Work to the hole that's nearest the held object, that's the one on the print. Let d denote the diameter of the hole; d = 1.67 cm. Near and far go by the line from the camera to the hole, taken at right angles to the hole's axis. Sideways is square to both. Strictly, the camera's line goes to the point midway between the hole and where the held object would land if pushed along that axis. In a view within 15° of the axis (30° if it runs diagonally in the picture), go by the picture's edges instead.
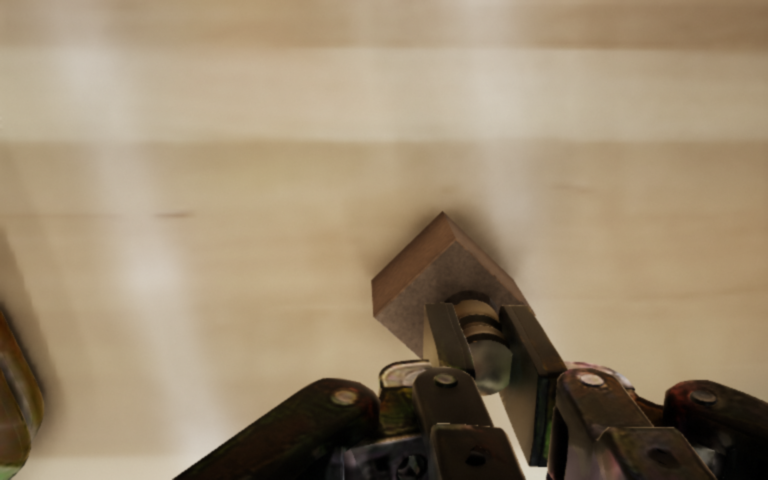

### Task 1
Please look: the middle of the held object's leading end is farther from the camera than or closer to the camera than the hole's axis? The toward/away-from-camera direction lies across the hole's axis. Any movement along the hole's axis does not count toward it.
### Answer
Closer
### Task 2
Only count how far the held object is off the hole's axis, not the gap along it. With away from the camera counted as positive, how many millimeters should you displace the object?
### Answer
2.0 mm
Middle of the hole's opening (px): [468, 319]
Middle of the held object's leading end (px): [468, 325]
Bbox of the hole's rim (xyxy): [437, 290, 498, 347]
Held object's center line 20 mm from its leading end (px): [482, 363]
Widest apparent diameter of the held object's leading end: 60 px
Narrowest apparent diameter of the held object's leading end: 53 px
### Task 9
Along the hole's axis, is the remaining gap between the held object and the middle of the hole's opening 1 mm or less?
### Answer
No
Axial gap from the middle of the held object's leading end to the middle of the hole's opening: 7.6 mm
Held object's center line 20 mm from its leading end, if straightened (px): [482, 360]
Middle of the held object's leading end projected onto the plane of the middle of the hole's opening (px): [464, 313]
